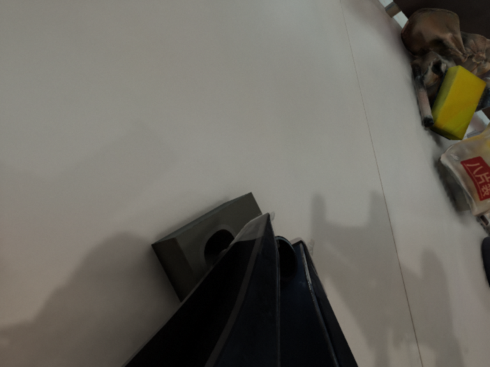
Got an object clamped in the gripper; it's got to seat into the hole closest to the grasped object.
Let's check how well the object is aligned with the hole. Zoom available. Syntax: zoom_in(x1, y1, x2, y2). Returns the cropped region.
zoom_in(150, 200, 300, 350)
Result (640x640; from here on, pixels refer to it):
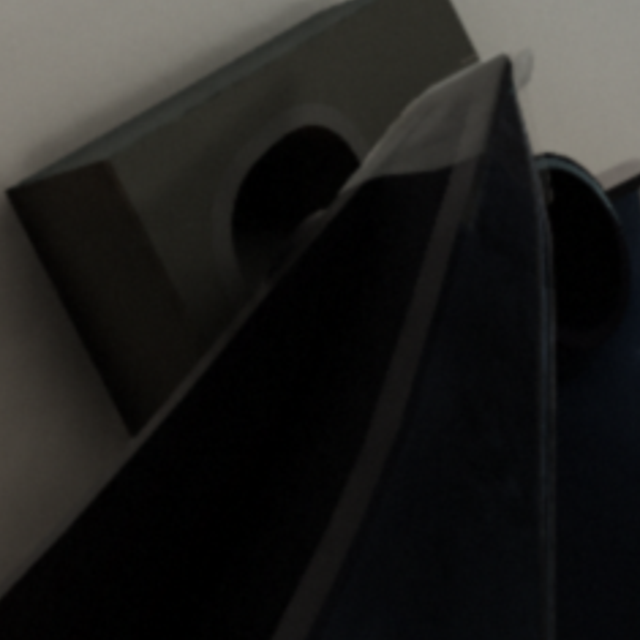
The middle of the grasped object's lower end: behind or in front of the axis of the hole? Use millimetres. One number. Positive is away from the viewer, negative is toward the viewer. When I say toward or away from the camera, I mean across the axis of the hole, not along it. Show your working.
Leading end at (325, 302), hole at (312, 221)
Gap along the axis ≈ 7.1 mm
Pushed straight in, it lands at (284, 305)
Its miss has a component of 36.3 px toward the viewer
Scale that way ≈ 8.34 px/mm
Offset = 36.3 / 8.34 = 4.4 mm
So: -4.4
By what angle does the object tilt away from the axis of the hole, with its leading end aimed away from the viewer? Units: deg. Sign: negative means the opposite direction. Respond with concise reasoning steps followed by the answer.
Leading end at (325, 302)
30 mm back along its center line: (563, 239)
If it were straight, that would be at (553, 282)
The difference has a component of 18.7 px away from the viewer
At about 9.18 px/mm, that's 18.7 / 9.18 = 2.0 mm
Its tail end leans asin(2.0 / 30) = 4° that way, so its leading end points toward the viewer
So: -4
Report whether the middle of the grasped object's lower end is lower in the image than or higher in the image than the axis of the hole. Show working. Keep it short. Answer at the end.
Leading end at (325, 302), hole at (312, 221)
Gap along the axis ≈ 7.1 mm
Pushed straight in, it lands at (284, 305)
Its miss has a component of 79.8 px toward the bottom of the picture
Scale that way ≈ 10.32 px/mm
Offset = 79.8 / 10.32 = 7.7 mm
So: lower
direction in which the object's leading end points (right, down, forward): [-0.66, 0.37, 0.66]
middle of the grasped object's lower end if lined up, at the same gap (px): (353, 214)
